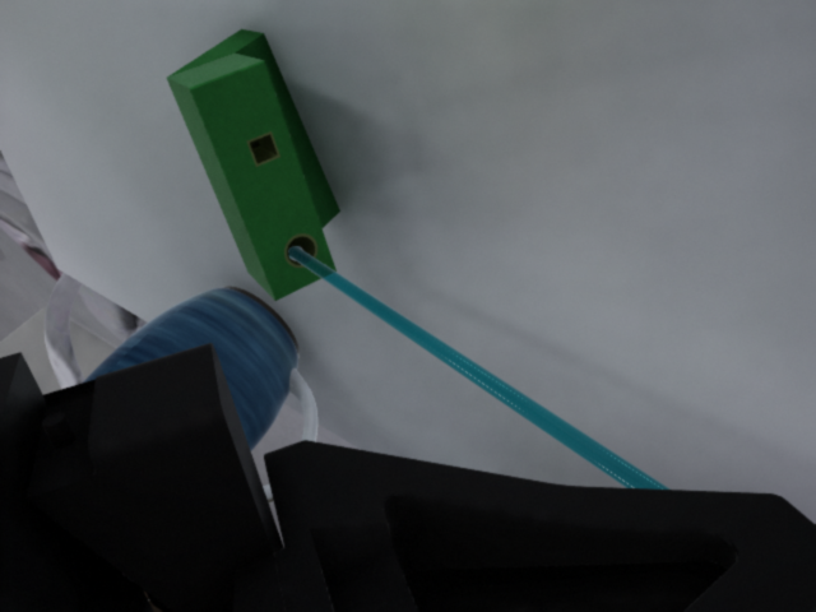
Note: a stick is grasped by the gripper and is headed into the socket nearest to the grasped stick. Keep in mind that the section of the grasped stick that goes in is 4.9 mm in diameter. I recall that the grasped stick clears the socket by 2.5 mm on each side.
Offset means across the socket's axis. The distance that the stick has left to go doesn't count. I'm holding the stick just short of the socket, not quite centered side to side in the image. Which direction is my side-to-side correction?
Rightward.

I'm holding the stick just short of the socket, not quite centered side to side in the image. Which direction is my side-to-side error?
Leftward.

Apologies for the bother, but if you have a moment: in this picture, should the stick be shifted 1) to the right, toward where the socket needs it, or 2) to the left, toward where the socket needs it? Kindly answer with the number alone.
1

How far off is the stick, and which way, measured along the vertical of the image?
0.7 mm toward the top

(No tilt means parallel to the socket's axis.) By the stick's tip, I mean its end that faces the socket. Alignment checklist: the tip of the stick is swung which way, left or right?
left

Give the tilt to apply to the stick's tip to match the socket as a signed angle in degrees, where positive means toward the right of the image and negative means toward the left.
+3°

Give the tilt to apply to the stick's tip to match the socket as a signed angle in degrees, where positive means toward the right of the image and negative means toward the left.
+3°
